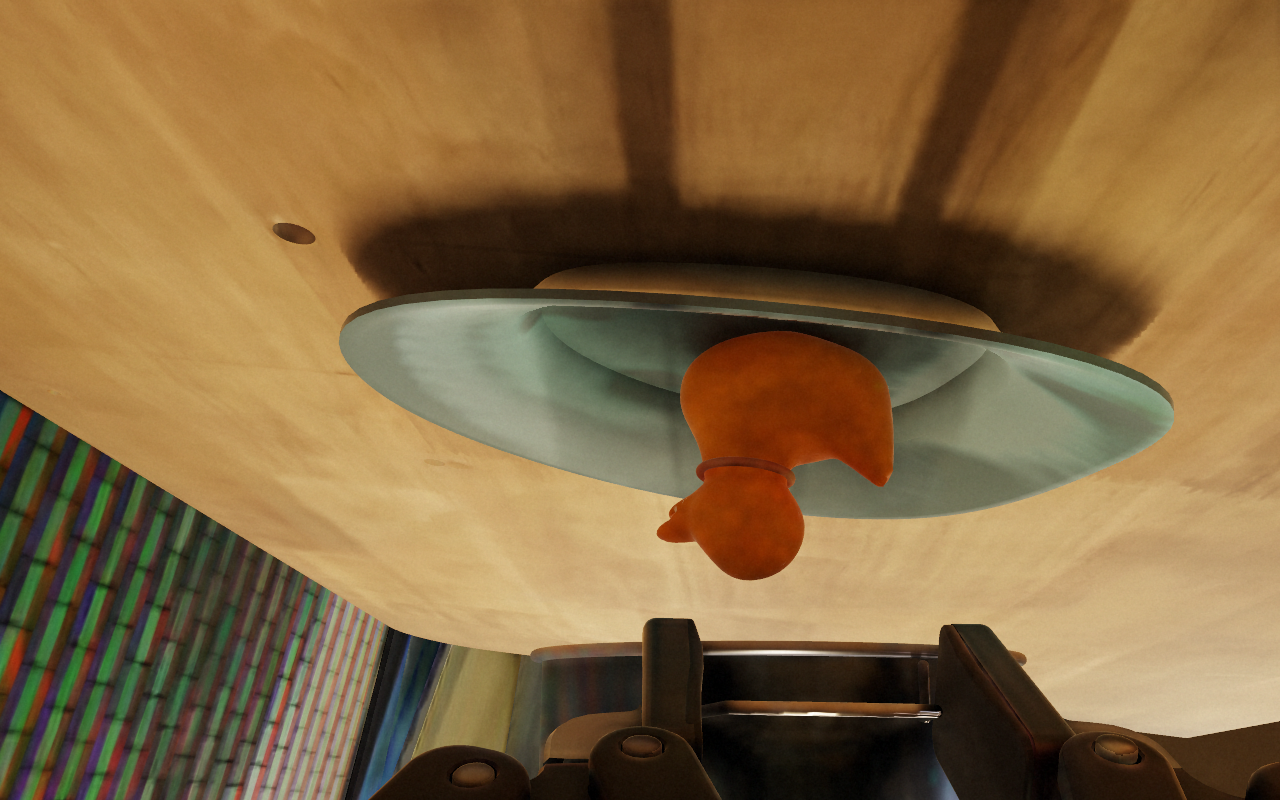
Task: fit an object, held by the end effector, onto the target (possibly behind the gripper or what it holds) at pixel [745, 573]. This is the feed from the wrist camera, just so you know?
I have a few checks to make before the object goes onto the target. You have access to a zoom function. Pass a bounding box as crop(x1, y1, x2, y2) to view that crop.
crop(450, 110, 1140, 800)
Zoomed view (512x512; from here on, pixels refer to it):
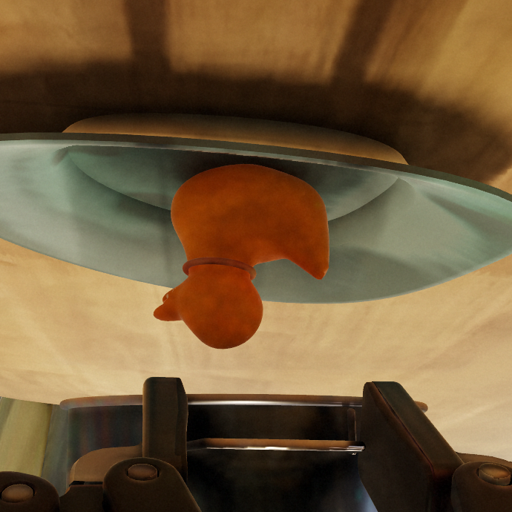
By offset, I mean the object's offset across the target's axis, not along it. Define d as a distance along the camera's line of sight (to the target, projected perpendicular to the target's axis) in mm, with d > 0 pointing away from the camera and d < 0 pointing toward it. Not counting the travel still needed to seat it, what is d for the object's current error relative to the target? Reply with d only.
-9.7
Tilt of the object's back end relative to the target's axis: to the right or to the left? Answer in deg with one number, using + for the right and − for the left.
6.3
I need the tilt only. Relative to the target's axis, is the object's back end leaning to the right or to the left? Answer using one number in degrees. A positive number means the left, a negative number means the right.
-6.3
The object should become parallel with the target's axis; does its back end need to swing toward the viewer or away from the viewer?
Toward
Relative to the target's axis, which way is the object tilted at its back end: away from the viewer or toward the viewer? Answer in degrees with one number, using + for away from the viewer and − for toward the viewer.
5.6
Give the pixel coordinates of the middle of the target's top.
[219, 343]
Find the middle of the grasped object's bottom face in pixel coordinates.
[238, 403]
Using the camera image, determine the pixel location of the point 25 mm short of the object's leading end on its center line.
[240, 501]
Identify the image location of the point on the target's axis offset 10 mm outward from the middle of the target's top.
[216, 378]
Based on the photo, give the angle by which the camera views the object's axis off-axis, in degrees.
87.2°
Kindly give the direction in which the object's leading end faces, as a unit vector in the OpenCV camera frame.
[0.01, -0.96, 0.28]
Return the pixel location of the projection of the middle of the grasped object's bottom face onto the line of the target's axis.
[213, 405]
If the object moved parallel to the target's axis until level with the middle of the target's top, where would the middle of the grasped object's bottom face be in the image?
[244, 338]
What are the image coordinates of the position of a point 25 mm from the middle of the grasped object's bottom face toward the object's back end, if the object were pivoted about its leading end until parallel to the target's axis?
[230, 501]
